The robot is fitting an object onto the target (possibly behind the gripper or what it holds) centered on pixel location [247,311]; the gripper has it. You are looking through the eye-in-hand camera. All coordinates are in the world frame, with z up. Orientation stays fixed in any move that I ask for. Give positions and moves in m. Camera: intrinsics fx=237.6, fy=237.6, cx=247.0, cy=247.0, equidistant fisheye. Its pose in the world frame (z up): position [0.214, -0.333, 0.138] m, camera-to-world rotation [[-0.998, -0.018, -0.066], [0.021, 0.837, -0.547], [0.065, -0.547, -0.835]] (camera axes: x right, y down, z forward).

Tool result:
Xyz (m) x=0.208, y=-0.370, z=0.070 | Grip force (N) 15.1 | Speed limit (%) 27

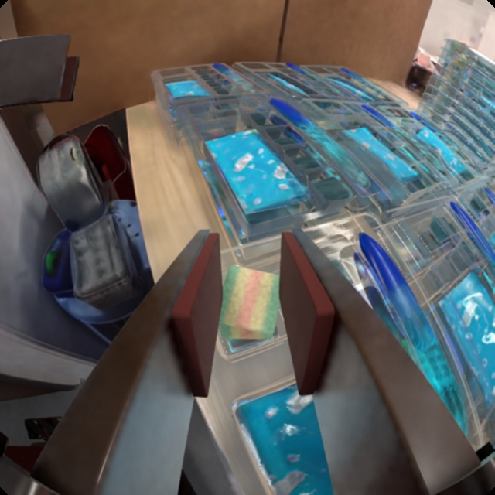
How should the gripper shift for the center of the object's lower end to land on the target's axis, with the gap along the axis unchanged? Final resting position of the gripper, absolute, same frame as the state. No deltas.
x=0.208, y=-0.370, z=0.070

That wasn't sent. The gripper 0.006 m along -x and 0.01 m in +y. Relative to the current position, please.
x=-0.006, y=0.010, z=0.000
